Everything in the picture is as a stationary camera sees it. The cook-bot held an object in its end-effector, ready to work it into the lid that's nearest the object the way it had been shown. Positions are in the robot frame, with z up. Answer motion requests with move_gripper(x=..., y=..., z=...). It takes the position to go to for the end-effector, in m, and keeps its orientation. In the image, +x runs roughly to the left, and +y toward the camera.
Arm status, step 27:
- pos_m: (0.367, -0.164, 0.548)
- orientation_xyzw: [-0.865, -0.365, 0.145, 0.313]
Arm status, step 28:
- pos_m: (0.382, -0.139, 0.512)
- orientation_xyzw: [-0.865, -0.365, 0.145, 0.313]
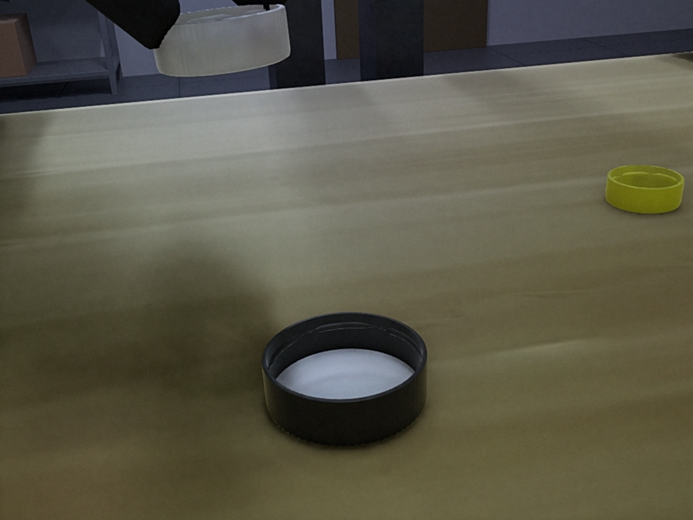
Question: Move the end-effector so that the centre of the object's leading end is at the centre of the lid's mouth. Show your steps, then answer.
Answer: Now at (0.382, -0.139, 0.512)
Move by (-0.024, 0.006, -0.074)
x: 0.382 - 0.024 = 0.358
y: -0.139 + 0.006 = -0.133
z: 0.512 - 0.074 = 0.438
=> move_gripper(x=0.358, y=-0.133, z=0.438)
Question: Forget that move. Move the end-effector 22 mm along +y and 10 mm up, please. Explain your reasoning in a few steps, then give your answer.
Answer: Now at (0.382, -0.139, 0.512)
Move by (0.000, 0.022, 0.010)
x: 0.382 + 0.000 = 0.382
y: -0.139 + 0.022 = -0.117
z: 0.512 + 0.010 = 0.522
=> move_gripper(x=0.382, y=-0.117, z=0.522)
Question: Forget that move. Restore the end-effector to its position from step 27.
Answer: move_gripper(x=0.367, y=-0.164, z=0.548)
